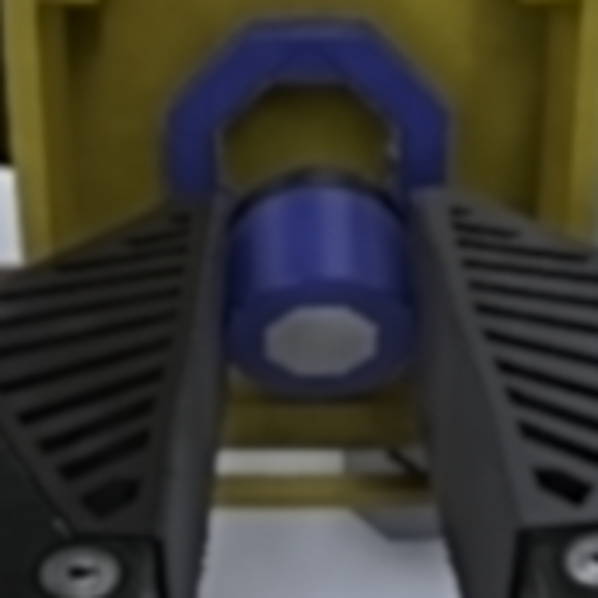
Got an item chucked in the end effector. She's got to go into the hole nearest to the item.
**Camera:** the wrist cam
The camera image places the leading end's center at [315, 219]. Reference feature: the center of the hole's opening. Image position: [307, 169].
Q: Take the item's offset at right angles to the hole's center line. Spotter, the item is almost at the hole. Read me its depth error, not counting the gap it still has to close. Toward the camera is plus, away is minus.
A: -3.7 mm
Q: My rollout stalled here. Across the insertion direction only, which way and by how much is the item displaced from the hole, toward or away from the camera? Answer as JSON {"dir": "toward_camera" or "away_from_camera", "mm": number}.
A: {"dir": "away_from_camera", "mm": 3.7}
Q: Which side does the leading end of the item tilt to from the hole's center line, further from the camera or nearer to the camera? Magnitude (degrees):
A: 19 degrees nearer
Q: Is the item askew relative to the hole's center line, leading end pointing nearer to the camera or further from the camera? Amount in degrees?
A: 19 degrees nearer
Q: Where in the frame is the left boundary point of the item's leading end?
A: [230, 223]
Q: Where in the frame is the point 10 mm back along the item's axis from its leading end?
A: [318, 279]
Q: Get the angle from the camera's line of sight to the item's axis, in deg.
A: 46
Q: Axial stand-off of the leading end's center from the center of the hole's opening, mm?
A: 7.3 mm
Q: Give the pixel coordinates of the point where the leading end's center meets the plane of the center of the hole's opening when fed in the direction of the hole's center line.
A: [313, 195]
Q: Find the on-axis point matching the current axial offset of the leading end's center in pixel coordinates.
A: [308, 193]
